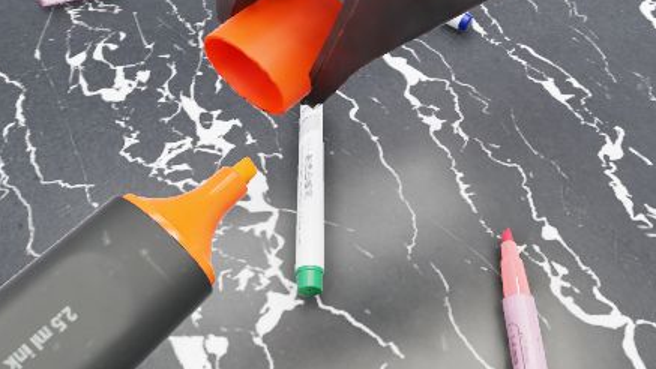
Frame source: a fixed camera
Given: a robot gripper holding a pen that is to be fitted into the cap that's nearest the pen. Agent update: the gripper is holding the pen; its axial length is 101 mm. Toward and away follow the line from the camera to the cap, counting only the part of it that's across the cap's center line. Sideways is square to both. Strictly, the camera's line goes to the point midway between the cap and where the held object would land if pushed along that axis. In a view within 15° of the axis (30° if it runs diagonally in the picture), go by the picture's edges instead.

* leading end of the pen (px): (254, 162)
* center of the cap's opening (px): (243, 75)
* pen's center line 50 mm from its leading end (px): (62, 334)
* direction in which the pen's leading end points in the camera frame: [0.57, -0.55, 0.61]
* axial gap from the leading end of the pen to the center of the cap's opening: 14.1 mm
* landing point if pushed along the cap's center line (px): (294, 125)

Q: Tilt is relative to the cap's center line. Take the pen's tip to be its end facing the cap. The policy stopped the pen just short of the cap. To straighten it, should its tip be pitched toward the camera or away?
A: Its tip should be pitched toward the camera.

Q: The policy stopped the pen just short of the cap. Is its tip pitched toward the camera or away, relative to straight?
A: Its tip is pitched away from the camera.

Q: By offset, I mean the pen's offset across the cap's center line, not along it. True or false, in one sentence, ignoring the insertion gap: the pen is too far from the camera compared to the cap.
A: False, it is not too far from the camera.

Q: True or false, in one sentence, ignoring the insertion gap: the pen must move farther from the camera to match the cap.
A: True, it must move farther from the camera.
